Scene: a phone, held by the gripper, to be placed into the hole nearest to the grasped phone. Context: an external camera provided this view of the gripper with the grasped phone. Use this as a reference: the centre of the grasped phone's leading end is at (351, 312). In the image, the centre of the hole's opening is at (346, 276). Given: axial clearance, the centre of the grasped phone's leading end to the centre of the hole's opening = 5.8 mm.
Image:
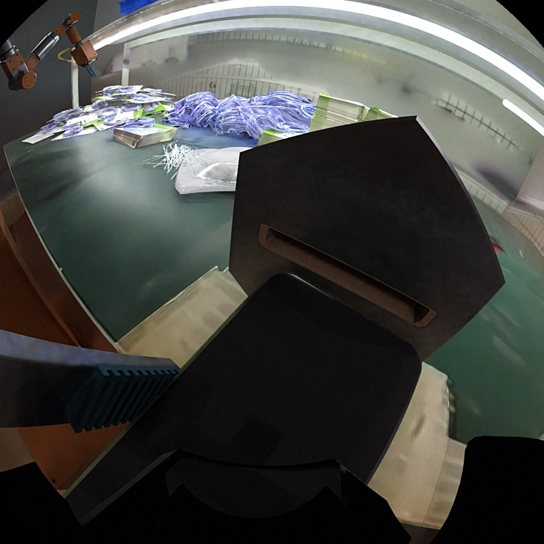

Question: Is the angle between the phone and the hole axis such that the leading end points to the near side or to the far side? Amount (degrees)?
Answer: Near side, 10°
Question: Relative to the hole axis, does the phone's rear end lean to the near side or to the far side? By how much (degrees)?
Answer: Far side, 10°
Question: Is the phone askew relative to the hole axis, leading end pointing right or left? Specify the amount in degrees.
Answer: Right, 7°
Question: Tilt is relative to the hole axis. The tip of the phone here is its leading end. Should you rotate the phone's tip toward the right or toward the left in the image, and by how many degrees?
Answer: Toward the left, 7°
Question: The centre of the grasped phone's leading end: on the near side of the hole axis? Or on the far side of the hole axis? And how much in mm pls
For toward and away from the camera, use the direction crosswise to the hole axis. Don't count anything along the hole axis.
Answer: Far side, 13.0 mm
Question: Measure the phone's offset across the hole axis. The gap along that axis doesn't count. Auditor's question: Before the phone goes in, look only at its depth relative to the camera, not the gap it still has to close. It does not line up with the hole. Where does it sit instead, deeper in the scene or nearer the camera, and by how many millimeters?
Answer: Deeper in the scene, 13.0 mm
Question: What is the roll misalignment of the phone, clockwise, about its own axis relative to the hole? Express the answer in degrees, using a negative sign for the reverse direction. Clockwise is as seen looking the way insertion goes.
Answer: -1
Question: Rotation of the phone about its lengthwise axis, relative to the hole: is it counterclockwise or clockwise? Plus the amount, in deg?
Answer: Counterclockwise, 1°
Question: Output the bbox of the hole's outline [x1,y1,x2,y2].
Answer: [264, 226, 430, 325]
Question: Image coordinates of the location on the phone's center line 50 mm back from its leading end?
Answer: (289, 409)
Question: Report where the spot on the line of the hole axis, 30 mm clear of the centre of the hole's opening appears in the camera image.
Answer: (322, 325)
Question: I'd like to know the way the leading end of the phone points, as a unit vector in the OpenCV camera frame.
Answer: [0.59, -0.63, 0.52]
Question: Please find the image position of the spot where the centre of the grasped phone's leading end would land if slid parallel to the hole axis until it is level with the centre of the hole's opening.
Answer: (355, 304)
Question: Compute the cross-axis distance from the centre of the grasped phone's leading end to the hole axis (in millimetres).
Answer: 15.5 mm
